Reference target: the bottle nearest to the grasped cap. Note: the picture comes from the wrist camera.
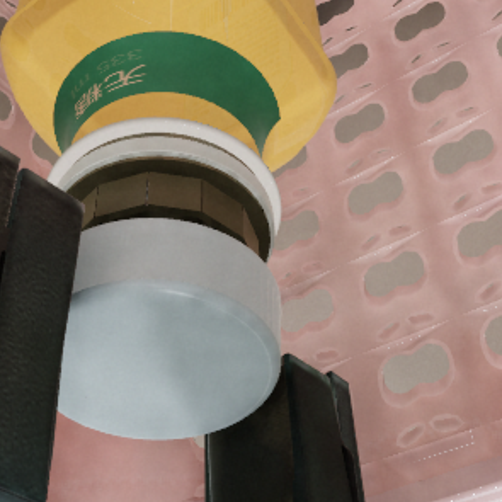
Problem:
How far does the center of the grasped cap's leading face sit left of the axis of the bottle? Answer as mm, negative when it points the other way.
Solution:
0.2

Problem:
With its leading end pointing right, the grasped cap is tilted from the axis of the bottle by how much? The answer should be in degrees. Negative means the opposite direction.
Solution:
-0.2

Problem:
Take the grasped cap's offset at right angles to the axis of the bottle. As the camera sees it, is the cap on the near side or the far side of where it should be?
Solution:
the near side

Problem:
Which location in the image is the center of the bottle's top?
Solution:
(158, 278)

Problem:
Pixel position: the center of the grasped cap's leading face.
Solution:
(156, 306)

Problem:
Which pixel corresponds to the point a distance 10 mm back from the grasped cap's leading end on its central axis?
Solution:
(153, 357)

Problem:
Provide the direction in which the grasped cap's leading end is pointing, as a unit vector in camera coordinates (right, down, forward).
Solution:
[0.01, -0.71, 0.70]

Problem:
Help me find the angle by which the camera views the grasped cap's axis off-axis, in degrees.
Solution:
49.6°

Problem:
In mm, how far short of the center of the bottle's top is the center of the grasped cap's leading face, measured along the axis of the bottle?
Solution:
8.8 mm

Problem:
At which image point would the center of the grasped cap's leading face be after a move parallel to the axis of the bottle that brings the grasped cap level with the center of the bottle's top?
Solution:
(158, 265)

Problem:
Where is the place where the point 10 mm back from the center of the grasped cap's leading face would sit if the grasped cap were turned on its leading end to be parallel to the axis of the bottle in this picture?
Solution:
(153, 357)

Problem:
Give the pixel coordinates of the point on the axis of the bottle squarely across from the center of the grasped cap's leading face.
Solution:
(156, 319)

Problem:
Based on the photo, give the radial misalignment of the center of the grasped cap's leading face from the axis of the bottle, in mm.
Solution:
3.1 mm
